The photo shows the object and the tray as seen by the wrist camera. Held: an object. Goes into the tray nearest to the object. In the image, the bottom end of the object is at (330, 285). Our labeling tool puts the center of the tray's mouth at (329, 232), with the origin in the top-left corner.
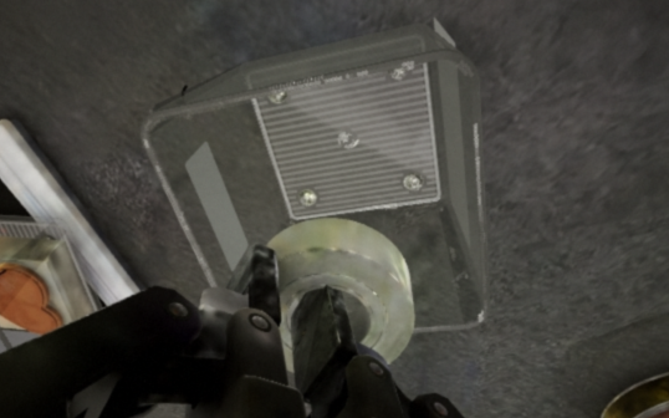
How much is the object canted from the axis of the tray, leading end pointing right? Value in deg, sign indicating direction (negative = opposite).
-3
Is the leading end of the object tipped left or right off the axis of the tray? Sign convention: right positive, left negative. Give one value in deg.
-3
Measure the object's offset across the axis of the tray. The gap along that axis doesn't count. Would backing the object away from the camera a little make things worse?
Yes
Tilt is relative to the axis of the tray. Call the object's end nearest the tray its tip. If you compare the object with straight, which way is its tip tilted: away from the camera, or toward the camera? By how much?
Away from the camera, 5 degrees
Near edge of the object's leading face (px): (344, 216)
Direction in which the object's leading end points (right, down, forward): [0.08, -0.59, 0.81]
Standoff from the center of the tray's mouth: 7.9 mm
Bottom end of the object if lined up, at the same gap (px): (326, 246)
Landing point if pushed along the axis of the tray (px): (333, 271)
